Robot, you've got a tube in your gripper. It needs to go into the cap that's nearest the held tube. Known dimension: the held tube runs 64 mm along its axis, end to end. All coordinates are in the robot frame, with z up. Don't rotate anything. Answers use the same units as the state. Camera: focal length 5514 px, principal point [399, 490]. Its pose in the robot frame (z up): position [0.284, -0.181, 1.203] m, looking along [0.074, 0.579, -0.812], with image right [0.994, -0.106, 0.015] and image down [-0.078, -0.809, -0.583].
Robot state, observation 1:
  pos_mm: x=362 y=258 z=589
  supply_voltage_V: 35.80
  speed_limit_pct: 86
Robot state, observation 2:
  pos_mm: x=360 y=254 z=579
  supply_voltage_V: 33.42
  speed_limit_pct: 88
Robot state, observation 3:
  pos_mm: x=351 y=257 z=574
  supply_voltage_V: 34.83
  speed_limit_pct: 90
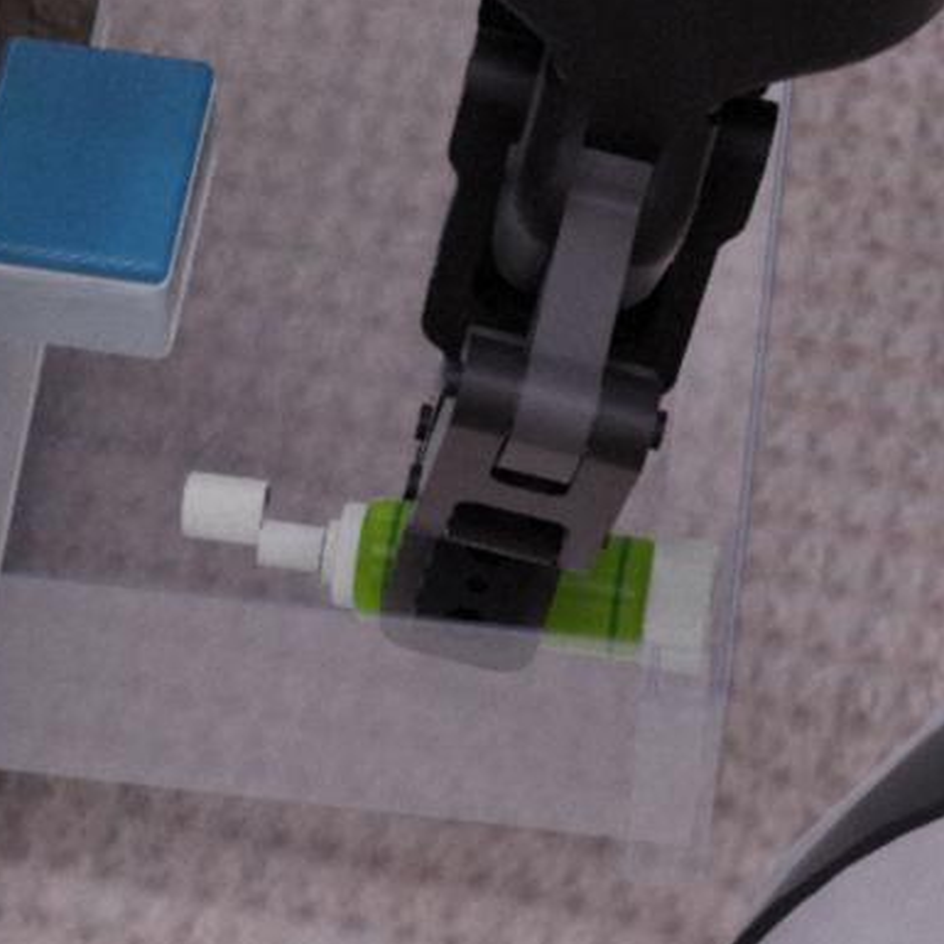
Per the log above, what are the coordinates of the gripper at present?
x=351 y=257 z=574
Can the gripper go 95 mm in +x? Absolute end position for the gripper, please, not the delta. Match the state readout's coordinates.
x=446 y=257 z=574
